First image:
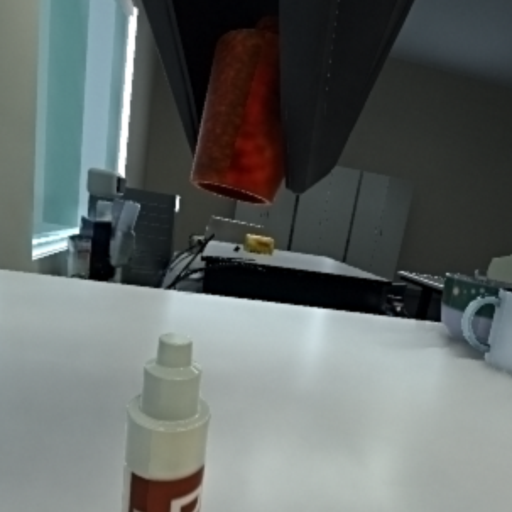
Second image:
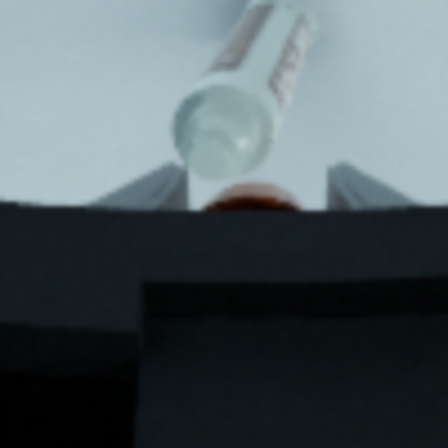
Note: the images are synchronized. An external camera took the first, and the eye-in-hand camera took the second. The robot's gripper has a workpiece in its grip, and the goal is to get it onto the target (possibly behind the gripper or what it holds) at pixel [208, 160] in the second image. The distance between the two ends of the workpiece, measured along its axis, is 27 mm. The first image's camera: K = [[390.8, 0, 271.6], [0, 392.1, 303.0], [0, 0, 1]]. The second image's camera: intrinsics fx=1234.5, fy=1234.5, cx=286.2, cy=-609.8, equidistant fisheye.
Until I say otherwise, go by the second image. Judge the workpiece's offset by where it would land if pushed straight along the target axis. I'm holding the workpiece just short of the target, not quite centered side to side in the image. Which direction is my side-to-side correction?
Leftward.
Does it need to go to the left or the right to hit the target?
left
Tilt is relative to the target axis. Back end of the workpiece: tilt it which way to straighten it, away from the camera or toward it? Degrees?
Away from the camera, 7.7°
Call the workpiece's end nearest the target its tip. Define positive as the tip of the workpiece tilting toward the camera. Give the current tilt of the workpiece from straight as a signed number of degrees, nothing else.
-7.7
